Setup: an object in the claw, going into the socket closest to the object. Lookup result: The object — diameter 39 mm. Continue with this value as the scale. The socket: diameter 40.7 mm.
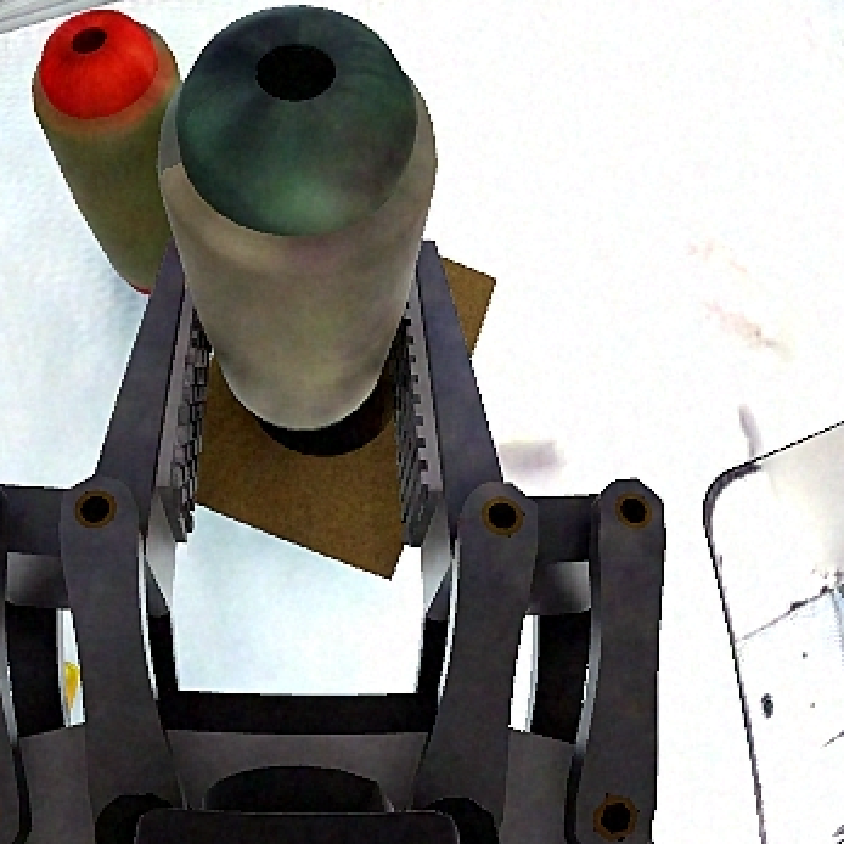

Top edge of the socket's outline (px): (323, 301)

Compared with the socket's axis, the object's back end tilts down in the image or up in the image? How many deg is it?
0°

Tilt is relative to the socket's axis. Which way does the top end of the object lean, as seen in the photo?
Left
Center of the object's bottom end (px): (302, 356)
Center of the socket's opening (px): (323, 377)

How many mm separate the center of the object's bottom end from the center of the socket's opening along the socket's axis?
Can't tell exactly from nearly end-on: about 0 to 17 mm. A look from the side would help.

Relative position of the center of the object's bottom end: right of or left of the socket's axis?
Left

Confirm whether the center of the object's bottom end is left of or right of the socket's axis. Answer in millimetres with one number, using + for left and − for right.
6
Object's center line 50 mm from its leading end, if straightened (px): (307, 287)

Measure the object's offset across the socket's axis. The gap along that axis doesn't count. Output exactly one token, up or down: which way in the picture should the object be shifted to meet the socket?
down

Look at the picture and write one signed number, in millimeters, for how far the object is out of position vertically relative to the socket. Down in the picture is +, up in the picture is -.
-4 mm
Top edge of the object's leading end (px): (303, 285)
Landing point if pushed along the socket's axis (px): (302, 362)
